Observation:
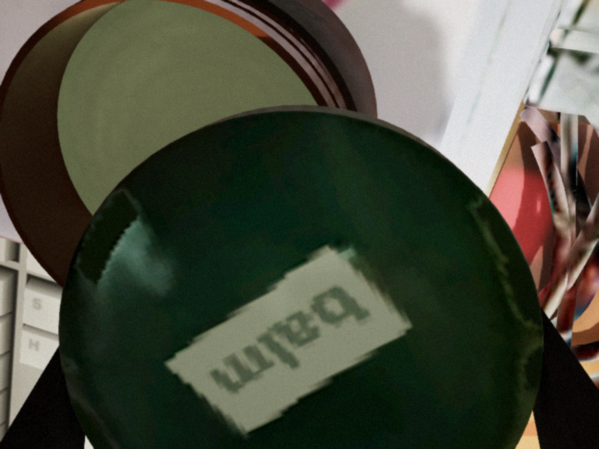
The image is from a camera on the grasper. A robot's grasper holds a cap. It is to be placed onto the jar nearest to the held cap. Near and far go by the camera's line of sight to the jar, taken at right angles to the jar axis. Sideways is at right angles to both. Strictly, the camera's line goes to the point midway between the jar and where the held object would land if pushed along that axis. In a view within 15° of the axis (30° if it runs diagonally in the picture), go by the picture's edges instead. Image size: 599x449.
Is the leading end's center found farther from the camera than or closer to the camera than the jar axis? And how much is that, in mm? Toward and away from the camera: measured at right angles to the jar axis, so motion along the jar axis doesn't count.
5 mm farther
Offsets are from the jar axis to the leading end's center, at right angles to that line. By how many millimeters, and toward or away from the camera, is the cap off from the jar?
5 mm away from the camera.
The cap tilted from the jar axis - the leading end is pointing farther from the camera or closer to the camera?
Farther
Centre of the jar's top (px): (164, 186)
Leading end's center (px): (301, 322)
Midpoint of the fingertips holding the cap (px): (296, 283)
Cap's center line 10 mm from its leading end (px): (297, 344)
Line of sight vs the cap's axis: 22°
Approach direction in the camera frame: [0.18, -0.42, 0.89]
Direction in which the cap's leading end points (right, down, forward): [0.06, -0.24, 0.97]
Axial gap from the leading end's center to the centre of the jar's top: 11 mm
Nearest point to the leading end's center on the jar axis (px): (143, 208)
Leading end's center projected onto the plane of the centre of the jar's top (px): (310, 293)
